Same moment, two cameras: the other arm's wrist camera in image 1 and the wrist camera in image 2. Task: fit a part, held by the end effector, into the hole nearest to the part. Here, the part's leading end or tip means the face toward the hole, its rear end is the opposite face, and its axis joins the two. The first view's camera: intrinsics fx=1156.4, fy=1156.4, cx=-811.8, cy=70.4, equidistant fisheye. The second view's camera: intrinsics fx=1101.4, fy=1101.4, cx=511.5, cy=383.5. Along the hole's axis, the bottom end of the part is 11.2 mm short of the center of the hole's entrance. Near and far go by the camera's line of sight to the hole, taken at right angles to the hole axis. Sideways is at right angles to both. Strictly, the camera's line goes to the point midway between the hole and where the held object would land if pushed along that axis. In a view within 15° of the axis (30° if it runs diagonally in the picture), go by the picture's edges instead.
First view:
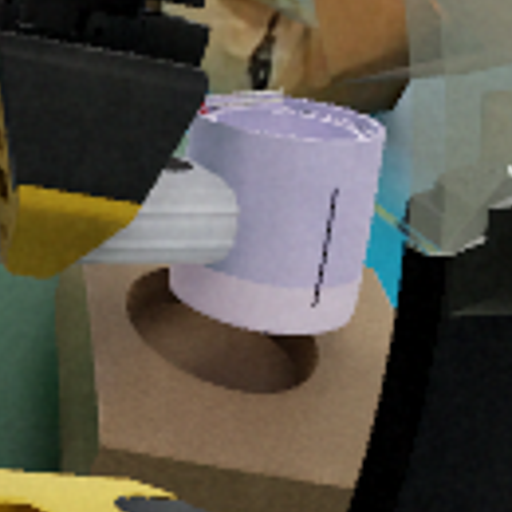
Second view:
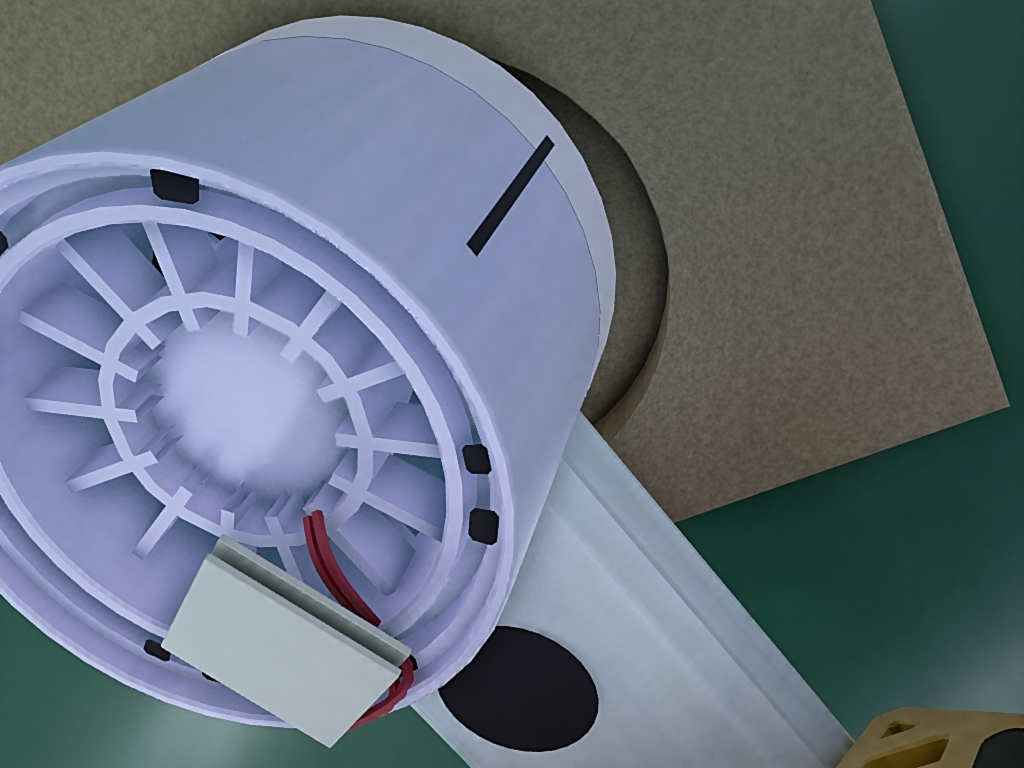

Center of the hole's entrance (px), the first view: (223, 325)
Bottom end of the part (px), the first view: (260, 297)
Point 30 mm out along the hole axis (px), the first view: (252, 236)
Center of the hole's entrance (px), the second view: (431, 295)
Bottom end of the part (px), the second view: (384, 256)
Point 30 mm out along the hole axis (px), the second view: (384, 363)
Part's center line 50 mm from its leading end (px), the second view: (207, 457)
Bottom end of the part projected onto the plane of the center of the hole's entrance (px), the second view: (401, 238)
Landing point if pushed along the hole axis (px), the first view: (249, 329)

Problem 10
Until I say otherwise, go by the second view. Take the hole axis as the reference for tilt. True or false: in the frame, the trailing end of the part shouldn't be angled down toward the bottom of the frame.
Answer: True

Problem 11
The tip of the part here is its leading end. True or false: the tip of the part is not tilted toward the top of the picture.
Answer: False

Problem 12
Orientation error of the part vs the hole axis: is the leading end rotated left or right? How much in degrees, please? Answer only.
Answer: Right, 7.3 degrees

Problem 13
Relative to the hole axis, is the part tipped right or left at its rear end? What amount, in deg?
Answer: Left, 7.3 degrees

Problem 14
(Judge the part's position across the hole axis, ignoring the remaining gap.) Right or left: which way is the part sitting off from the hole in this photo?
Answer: left

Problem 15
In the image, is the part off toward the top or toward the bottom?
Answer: Top

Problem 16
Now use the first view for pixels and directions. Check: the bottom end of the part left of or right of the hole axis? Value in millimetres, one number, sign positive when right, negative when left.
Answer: 8.7

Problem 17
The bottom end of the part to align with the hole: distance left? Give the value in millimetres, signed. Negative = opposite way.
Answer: 8.7
